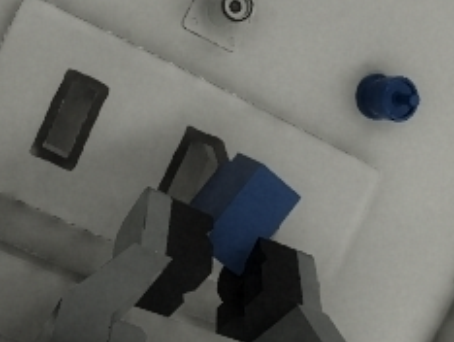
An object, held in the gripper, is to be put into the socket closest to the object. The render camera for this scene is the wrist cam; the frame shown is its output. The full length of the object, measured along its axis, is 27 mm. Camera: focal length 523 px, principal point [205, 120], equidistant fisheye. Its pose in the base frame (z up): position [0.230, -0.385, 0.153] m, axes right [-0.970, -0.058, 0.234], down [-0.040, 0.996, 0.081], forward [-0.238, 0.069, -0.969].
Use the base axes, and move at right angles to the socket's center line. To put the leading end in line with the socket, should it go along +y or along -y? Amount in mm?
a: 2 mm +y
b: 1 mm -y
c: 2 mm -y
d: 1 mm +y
c

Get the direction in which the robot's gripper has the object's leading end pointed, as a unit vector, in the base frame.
[0.01, 0.01, -1.00]

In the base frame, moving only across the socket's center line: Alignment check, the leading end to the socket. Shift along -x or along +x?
+x

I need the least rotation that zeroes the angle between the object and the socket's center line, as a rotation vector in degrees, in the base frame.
[0, 1, 0]

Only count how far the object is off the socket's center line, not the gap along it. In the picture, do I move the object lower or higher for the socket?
Move it higher in the picture.

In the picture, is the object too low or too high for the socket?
It's too low in the picture.

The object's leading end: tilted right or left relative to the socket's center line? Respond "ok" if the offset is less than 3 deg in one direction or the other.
ok

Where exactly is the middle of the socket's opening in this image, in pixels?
[194, 176]

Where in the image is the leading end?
[216, 193]

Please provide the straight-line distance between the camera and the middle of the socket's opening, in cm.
14.2 cm

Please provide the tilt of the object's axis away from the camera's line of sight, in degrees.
20 deg

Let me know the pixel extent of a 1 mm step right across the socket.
3.6

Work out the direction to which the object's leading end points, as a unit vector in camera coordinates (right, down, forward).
[-0.25, -0.08, 0.97]

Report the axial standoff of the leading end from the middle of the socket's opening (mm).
11 mm

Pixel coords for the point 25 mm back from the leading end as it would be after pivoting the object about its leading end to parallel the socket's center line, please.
[246, 219]

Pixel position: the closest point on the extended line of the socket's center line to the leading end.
[203, 184]

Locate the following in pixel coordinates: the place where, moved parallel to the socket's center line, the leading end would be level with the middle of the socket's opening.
[205, 185]
